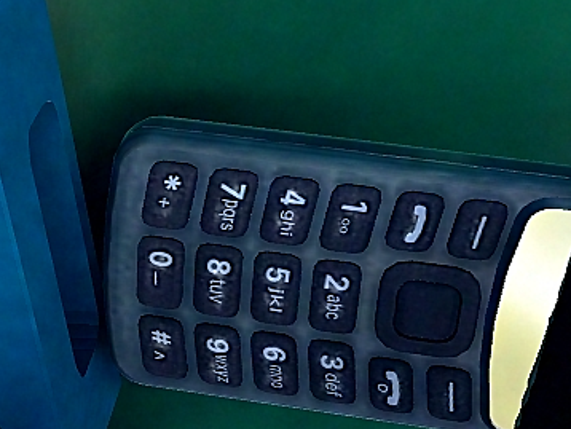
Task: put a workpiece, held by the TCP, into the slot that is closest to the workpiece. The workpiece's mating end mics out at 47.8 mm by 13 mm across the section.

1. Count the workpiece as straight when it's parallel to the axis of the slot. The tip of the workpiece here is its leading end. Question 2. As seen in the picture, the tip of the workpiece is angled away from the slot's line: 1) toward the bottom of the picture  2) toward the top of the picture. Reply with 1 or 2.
2
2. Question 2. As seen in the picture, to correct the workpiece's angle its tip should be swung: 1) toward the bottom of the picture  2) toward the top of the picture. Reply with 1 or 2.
1
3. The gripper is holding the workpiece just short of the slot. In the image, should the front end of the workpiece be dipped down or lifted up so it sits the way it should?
down
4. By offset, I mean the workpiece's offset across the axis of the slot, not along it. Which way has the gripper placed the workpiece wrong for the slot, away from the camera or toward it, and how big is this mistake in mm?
Away from the camera, 11.6 mm.
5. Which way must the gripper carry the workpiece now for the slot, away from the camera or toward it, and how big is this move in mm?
Toward the camera, 11.6 mm.
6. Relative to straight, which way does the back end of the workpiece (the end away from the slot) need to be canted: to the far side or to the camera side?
Camera side
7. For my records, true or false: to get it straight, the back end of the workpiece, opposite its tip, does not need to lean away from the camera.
True
